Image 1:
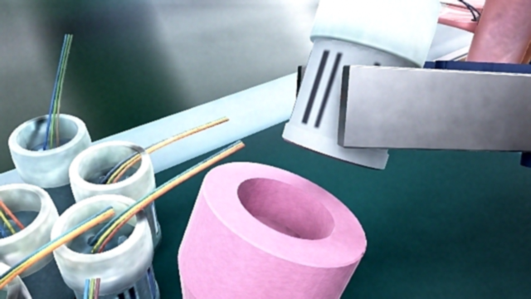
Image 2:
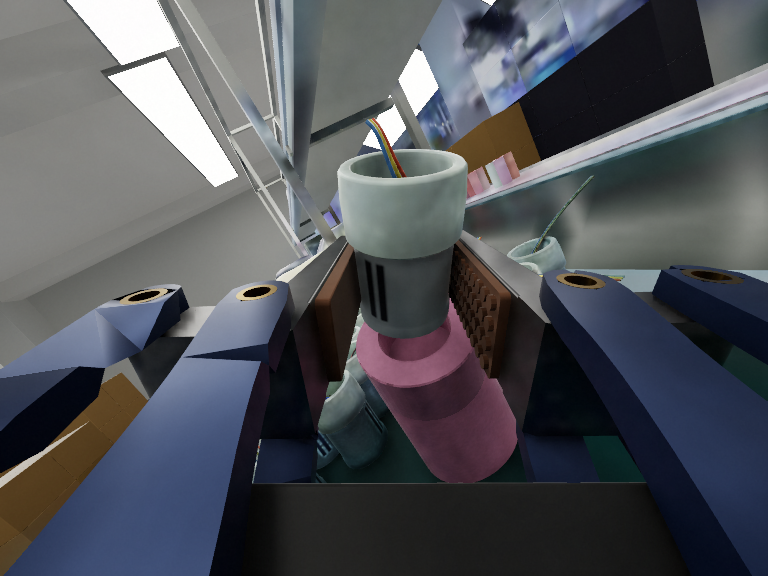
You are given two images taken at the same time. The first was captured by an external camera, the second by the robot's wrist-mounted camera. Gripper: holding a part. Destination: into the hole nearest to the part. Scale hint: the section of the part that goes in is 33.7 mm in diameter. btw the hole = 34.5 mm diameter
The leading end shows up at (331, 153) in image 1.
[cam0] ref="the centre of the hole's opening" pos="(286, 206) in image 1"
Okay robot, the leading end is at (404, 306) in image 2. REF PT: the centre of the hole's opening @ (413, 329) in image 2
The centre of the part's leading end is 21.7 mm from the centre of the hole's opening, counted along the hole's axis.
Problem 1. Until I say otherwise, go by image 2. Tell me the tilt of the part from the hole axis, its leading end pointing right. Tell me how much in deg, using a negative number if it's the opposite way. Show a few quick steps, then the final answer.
Leading end at (404, 306)
50 mm back along its center line: (401, 171)
If it were straight, that would be at (354, 181)
The difference has a component of 47.3 px right
At about 3.61 px/mm, that's 47.3 / 3.61 = 13.1 mm
Its rear end leans asin(13.1 / 50) = 15° that way, so its leading end points left
So: -15
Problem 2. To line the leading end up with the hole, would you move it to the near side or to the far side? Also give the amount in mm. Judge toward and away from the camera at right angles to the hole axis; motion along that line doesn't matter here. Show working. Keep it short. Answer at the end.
Image 2: leading end at (404, 306), hole at (413, 329)
Image 1: leading end at (331, 153), hole at (286, 206)
Let g be the gap along the axis, d the offset away from image 2's camera, and s the offset to the right in image 2
s ≈ 0.0 mm
In image 2 it looks 9.4 mm out along the axis: 0.69 g + 0.72 d = 9.4
In image 1 it looks 21.3 mm out along the axis: 0.89 g - 0.26 d + 0.37 s = 21.3
Solving: g = 21.7 mm, d = -7.7 mm
So: far side, 7.7 mm
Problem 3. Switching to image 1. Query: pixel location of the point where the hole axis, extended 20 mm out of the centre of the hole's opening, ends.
(309, 154)
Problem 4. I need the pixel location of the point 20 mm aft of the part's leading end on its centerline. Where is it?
(351, 93)
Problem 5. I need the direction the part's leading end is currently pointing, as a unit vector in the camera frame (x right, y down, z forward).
[-0.29, 0.95, 0.11]
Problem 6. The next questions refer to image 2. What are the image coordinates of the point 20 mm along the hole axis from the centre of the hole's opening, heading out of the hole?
(400, 298)
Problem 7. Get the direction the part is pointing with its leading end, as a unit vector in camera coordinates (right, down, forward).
[0.06, 0.79, 0.61]
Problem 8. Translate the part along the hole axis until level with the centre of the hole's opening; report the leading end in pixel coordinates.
(418, 341)
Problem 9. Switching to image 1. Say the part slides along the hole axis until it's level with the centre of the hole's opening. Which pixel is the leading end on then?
(306, 208)
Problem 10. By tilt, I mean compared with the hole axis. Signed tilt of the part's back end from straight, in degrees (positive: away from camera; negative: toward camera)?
+14°
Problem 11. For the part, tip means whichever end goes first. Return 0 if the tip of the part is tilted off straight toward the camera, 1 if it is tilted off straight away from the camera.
0
